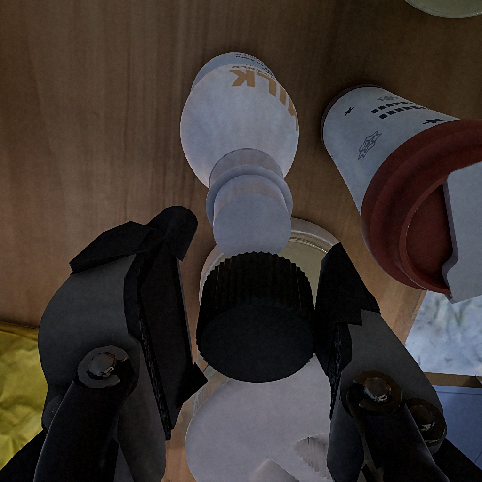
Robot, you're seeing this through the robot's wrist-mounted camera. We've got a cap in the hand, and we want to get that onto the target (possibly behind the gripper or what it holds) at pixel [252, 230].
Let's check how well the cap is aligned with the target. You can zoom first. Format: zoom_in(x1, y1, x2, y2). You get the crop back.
zoom_in(180, 180, 400, 400)
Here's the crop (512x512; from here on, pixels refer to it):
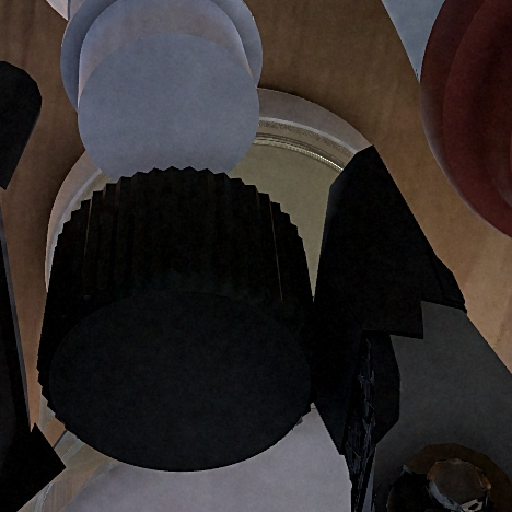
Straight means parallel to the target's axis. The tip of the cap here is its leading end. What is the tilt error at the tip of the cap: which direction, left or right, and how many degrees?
Right, 5°
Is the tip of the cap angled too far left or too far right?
Too far right
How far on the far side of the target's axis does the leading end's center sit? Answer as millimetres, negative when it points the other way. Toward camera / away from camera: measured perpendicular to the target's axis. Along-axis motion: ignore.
7.9
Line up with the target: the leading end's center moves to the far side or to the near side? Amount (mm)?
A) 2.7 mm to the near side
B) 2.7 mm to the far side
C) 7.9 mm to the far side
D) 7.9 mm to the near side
D
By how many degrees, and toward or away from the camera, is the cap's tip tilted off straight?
4 degrees, toward the camera.
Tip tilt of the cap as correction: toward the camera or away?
As correction, the tip should be tilted 4° away from the camera.
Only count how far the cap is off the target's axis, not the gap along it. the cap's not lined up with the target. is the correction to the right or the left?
to the right
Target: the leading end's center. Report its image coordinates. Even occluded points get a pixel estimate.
[179, 268]
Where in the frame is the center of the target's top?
[168, 117]
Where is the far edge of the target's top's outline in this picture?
[178, 194]
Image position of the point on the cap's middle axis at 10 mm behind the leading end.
[179, 325]
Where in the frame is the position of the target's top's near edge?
[158, 33]
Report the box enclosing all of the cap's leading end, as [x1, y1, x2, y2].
[54, 165, 306, 357]
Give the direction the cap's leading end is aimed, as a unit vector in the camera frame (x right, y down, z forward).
[0.03, -0.56, 0.83]
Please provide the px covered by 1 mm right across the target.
7.0
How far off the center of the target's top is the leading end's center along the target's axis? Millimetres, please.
25.2 mm
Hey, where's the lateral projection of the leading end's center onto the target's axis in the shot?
[181, 214]
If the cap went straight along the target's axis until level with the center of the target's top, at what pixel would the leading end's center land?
[167, 165]
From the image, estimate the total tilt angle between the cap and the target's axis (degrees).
6
